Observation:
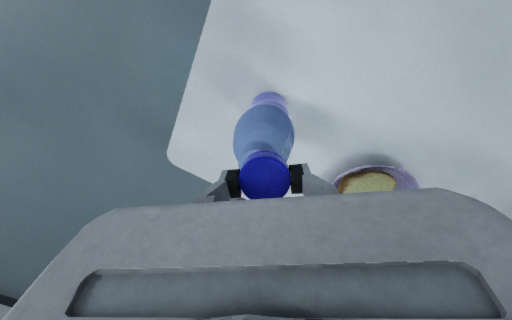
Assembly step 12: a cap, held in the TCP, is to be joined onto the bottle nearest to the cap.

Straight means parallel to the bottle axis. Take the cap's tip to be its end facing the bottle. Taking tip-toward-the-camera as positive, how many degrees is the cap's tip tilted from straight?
-11 degrees

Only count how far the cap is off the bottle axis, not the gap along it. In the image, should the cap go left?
Yes

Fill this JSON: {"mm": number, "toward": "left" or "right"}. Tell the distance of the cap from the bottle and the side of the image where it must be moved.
{"mm": 6.9, "toward": "left"}
